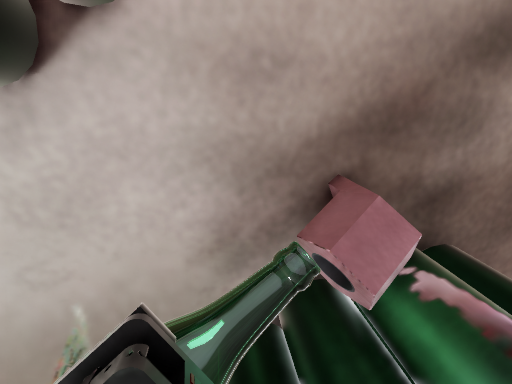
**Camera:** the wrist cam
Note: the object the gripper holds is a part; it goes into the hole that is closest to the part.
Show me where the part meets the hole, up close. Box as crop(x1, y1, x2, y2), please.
crop(180, 174, 390, 384)
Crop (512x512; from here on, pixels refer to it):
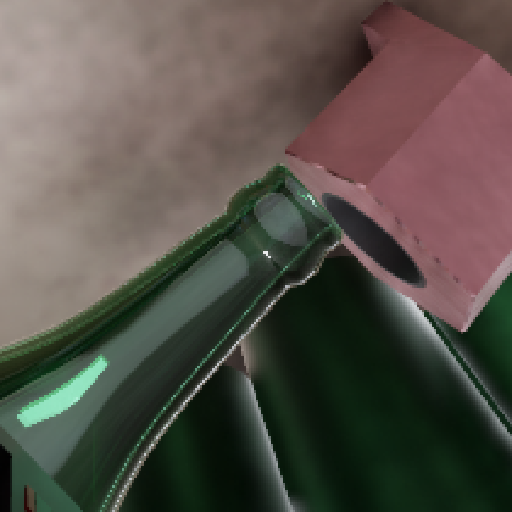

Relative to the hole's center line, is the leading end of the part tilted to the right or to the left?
Right

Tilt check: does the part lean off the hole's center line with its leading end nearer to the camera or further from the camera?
Nearer

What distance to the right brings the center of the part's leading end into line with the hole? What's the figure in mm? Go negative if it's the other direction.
17.7

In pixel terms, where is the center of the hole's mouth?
(370, 239)

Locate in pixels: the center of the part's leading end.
(311, 197)

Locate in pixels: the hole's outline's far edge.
(359, 247)

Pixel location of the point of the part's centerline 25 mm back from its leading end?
(242, 259)

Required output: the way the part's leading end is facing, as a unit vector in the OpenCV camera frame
[0.76, -0.65, 0.07]

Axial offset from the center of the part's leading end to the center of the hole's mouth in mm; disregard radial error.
2.6 mm

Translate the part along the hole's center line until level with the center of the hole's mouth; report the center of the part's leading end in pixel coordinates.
(317, 191)

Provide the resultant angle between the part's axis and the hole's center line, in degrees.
11
